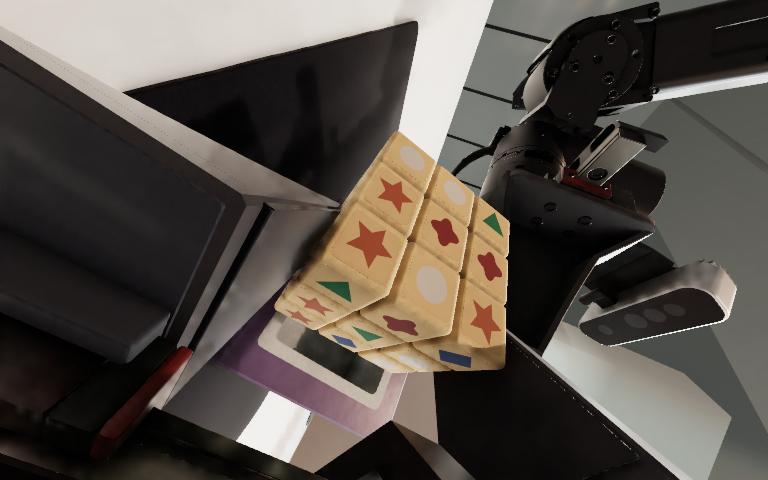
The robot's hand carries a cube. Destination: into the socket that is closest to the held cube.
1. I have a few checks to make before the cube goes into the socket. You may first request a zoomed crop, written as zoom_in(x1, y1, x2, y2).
zoom_in(110, 90, 500, 480)
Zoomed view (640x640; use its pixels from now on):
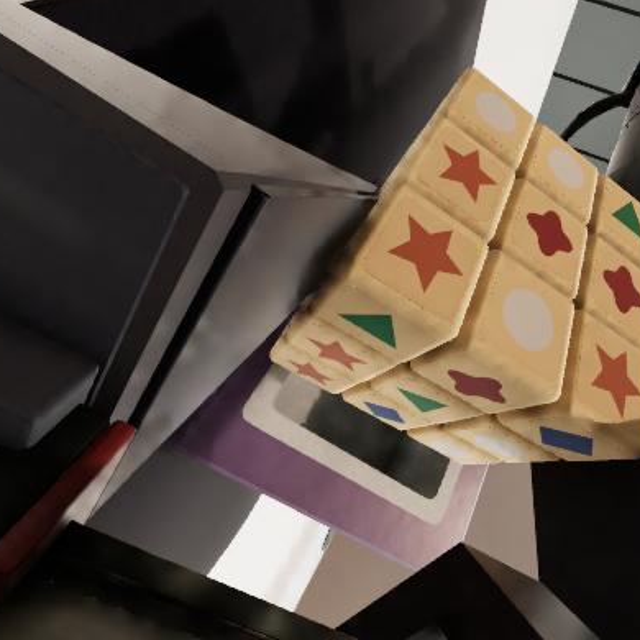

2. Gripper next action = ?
Tilt the cube's rear end 8.9 degrees down in the image and 3.6 degrees away from the camera, pivoting on its leading end. Shift the cube 13 mm down in the image and 5 mm away from the camera. Then guide it straight in.

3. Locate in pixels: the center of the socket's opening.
[405, 364]

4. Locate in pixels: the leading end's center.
[413, 320]

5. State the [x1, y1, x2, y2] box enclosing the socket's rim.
[267, 239, 498, 503]

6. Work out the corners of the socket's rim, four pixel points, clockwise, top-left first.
[379, 239], [498, 336], [433, 503], [267, 406]

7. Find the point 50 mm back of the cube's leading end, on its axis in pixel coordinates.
[522, 250]

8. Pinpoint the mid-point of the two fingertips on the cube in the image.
[462, 264]

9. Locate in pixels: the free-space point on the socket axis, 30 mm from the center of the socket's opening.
[461, 359]

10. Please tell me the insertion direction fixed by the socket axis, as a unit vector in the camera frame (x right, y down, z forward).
[-0.58, 0.27, 0.77]

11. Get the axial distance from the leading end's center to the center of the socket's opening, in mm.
17 mm

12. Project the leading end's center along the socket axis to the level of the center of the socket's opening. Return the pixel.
[386, 327]

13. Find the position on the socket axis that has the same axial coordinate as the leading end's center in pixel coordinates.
[434, 362]

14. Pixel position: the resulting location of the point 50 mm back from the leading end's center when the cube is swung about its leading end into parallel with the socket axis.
[543, 287]

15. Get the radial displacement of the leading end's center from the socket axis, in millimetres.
14 mm
